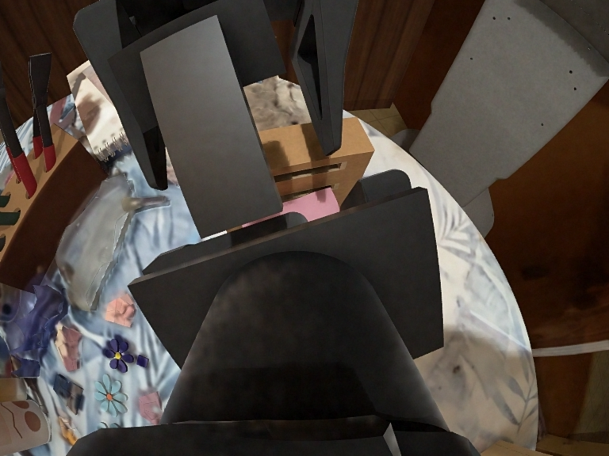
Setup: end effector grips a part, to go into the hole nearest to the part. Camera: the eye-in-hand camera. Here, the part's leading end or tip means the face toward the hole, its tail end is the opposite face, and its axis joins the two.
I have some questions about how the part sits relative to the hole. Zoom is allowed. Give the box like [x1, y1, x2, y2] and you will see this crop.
[170, 100, 370, 300]
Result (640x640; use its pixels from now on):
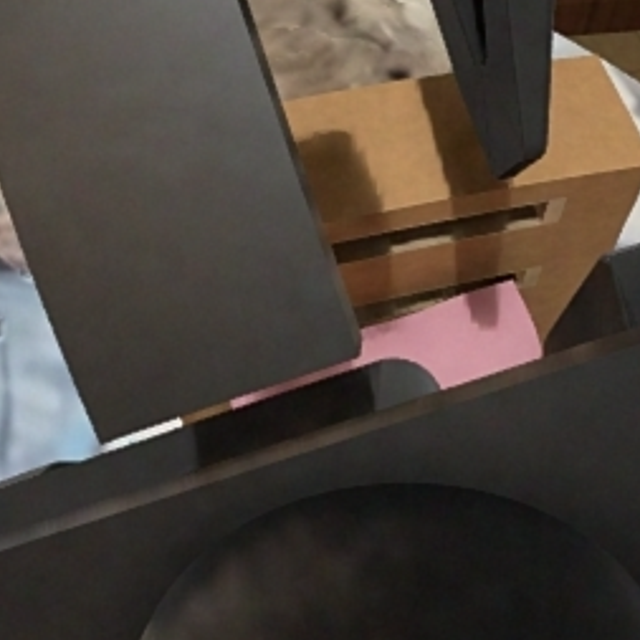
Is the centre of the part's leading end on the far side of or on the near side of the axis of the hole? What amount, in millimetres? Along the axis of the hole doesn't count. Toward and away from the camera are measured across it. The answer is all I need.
1.7 mm to the near side
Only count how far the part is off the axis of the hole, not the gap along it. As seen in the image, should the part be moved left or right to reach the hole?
Right
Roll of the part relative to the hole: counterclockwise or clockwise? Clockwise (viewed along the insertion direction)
Counterclockwise
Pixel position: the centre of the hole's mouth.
[370, 312]
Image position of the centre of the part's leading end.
[367, 328]
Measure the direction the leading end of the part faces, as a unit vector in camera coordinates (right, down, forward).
[-0.27, -0.90, 0.34]
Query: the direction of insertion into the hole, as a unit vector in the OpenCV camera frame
[-0.28, -0.90, 0.34]
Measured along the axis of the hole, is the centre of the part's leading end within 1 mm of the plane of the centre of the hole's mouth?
No
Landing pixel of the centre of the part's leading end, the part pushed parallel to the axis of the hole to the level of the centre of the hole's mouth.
[362, 310]
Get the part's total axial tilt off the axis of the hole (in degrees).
0
